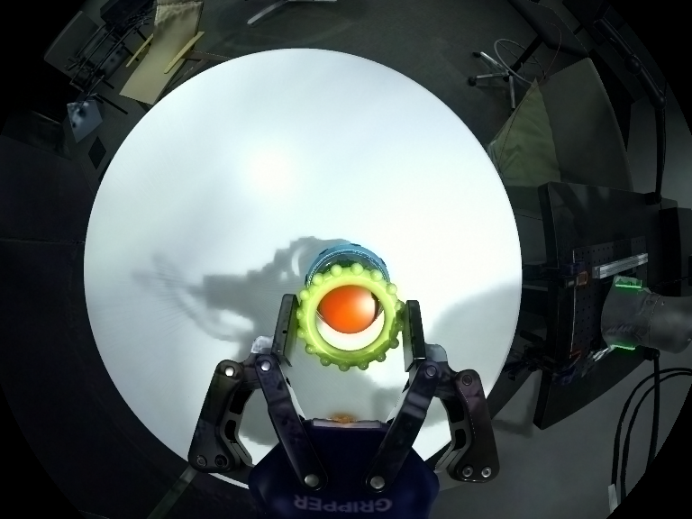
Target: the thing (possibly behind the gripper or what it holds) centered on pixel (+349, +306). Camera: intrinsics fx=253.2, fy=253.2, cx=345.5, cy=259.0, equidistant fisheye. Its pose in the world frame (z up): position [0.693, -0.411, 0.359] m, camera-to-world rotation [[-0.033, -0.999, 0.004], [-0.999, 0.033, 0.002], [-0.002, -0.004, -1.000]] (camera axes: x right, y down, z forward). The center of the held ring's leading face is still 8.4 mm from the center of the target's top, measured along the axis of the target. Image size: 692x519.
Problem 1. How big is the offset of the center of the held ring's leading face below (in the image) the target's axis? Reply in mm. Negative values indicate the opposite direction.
+4.8

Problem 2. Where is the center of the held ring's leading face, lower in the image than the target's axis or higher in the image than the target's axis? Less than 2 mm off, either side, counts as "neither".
Lower

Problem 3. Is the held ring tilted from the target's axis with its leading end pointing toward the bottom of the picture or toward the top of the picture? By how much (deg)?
Up, 2°

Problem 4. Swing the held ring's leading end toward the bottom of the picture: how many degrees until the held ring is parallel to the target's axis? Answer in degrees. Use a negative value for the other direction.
+2

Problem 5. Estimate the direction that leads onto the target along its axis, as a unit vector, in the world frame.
[0.00, 0.00, -1.00]

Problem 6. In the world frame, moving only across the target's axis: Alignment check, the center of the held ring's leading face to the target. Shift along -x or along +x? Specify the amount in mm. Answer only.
+x, 4.8 mm

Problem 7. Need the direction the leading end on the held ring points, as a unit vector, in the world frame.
[0.04, 0.00, -1.00]

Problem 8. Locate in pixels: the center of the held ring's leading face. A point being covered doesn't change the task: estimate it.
(349, 316)

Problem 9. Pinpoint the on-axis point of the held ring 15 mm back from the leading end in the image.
(350, 322)

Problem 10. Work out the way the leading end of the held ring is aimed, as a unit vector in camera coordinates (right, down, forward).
[0.00, -0.03, 1.00]

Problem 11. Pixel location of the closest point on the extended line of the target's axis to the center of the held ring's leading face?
(349, 308)

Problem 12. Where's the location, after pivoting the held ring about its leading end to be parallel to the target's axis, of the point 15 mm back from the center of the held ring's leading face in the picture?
(350, 321)

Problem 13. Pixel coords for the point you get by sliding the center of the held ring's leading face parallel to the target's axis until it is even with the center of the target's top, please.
(349, 313)

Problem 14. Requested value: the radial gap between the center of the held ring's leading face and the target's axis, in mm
4.8 mm
